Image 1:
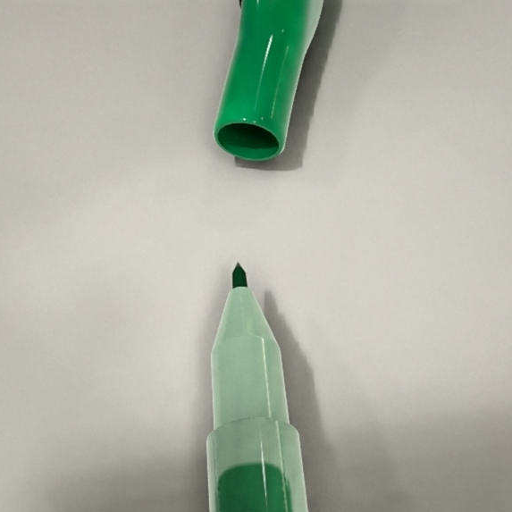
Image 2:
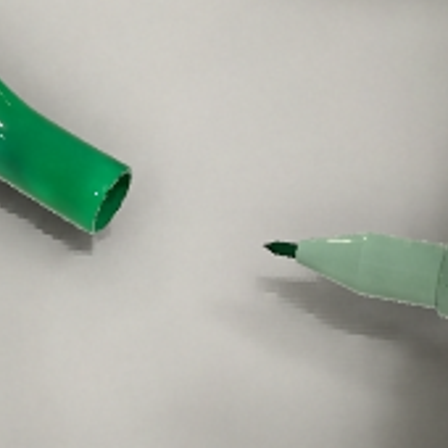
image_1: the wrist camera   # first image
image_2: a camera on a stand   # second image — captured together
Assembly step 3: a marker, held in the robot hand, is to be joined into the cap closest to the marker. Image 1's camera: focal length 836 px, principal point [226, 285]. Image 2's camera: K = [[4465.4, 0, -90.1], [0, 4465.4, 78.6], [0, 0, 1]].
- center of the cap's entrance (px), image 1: [248, 141]
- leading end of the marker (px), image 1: [237, 261]
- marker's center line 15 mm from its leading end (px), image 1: [246, 361]
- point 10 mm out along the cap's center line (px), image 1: [234, 201]
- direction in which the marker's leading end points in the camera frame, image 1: [-0.06, -0.81, 0.59]
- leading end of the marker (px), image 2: [261, 245]
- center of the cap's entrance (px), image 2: [112, 201]
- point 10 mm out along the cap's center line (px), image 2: [175, 238]
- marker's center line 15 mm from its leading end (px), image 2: [372, 264]
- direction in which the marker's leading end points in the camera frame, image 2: [-0.95, -0.16, 0.29]
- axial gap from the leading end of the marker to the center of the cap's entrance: 21 mm
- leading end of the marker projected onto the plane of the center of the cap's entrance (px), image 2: [127, 168]
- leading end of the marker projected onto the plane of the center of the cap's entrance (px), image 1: [266, 126]
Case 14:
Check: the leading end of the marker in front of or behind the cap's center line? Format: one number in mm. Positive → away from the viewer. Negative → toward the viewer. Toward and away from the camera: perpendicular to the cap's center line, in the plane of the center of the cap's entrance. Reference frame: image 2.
-2
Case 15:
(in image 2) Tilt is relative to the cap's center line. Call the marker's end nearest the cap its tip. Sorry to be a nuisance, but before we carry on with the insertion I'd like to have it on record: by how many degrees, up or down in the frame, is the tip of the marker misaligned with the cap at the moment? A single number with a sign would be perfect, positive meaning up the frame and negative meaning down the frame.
-20°
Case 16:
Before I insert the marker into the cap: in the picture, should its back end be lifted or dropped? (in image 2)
Dropped
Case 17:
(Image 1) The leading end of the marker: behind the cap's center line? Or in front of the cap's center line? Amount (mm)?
in front, 5 mm
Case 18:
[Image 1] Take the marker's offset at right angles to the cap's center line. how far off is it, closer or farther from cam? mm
closer, 5 mm
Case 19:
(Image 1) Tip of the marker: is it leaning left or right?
Left.
